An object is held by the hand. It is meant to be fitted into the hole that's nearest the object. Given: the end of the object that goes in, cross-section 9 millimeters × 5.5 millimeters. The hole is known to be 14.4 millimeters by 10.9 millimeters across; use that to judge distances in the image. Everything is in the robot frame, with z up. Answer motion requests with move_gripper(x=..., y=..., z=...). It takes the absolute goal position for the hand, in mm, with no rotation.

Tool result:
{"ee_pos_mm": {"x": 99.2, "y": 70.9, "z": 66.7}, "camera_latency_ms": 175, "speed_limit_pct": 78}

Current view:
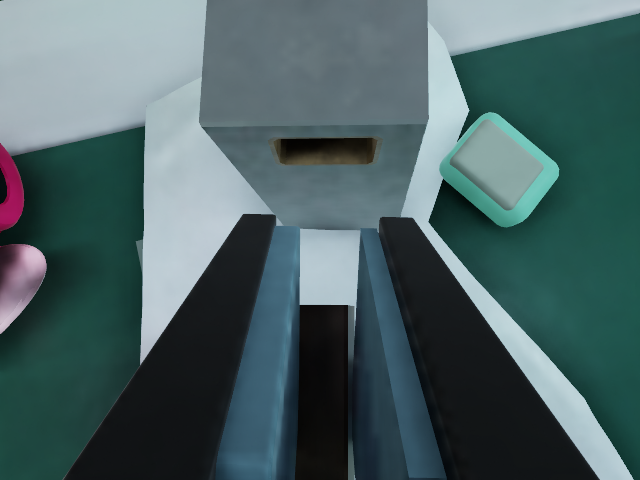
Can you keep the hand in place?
move_gripper(x=99.2, y=70.9, z=66.7)
